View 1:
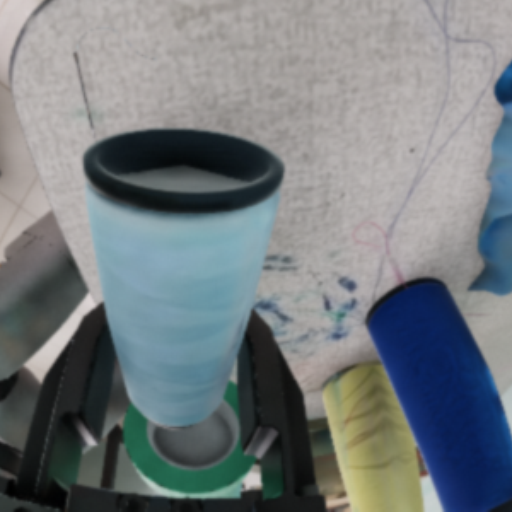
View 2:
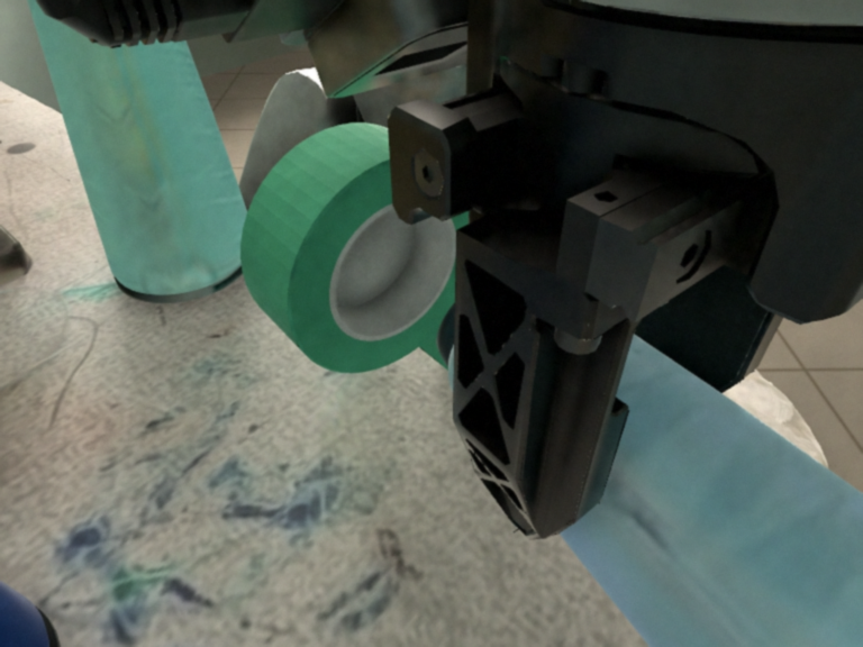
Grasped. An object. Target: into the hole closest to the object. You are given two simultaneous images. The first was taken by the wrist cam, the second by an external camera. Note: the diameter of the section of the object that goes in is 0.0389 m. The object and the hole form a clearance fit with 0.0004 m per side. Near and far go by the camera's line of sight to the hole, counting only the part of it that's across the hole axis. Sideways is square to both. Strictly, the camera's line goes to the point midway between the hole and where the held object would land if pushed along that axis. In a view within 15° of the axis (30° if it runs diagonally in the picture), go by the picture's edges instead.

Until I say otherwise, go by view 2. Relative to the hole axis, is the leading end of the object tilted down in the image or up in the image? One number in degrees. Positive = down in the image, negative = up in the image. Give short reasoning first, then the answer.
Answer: Leading end at (477, 313)
50 mm back along its center line: (627, 455)
If it were straight, that would be at (642, 431)
The difference has a component of 28.1 px down in the image
At about 4.72 px/mm, that's 28.1 / 4.72 = 6.0 mm
Its rear end leans asin(6.0 / 50) = 7° that way, so its leading end points up in the image
Answer: -7
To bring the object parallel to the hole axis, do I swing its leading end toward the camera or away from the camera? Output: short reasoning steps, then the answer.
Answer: If it were straight, the object would be seen about 57° from end-on
It's seen about 63° from end-on
Its rear end leans 63 - 57 = 6° away from the camera, so its leading end points toward the camera
Answer: away
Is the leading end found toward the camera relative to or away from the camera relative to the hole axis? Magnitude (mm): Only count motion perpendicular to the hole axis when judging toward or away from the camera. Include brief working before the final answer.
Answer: View 2: leading end at (477, 313), hole at (397, 273)
View 1: leading end at (175, 402), hole at (193, 428)
Let g be the gap along the axis, d the offset away from view 2's camera, and s the offset downward in view 2
s ≈ -4.0 mm
In view 2 it looks 22.6 mm out along the axis: 0.75 g + 0.66 d + 0.01 s = 22.6
In view 1 it looks -7.7 mm across the axis (right is positive): -0.64 d + 0.77 s = -7.7
Solving: g = 23.8 mm, d = 7.2 mm
Answer: away, 7.2 mm
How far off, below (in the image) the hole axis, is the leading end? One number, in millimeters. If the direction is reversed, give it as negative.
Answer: -4.0
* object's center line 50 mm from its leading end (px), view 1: (177, 321)
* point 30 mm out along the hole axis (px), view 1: (193, 403)
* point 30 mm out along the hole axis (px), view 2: (472, 329)
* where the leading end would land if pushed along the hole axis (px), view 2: (419, 271)
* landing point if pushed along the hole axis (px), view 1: (177, 421)
